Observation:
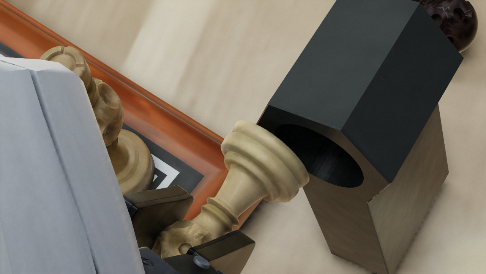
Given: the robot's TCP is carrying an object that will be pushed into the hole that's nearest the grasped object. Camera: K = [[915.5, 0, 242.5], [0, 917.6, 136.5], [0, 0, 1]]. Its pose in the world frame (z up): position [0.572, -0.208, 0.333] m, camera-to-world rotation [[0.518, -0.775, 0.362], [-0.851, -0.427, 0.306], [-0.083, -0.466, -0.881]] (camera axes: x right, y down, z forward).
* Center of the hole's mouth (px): (318, 156)
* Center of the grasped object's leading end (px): (273, 151)
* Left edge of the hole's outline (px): (275, 129)
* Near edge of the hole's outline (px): (330, 139)
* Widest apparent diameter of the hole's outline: 102 px
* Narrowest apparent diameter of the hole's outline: 39 px
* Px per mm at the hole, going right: 3.2
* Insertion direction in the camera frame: [0.52, -0.77, 0.36]
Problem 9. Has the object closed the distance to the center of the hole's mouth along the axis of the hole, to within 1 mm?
No
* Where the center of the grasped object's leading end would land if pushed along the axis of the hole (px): (282, 136)
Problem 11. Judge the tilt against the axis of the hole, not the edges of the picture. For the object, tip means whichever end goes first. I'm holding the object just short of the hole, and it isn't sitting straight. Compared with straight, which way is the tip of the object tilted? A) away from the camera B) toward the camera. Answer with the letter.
B
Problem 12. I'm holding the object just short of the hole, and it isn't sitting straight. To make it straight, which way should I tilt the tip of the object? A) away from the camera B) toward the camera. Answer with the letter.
A
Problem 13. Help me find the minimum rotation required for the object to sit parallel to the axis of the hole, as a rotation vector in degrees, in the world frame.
[0, 2, 7]
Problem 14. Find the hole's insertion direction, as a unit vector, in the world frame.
[1.00, 0.00, 0.00]
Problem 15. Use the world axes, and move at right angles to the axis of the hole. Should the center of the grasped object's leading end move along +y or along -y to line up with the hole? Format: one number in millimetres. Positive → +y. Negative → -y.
-12.6
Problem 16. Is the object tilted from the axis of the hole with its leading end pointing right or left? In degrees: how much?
7° right
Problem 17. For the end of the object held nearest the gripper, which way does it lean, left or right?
left
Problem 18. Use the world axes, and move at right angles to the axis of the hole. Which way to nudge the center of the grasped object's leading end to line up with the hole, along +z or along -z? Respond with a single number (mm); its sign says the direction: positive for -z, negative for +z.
+1.9
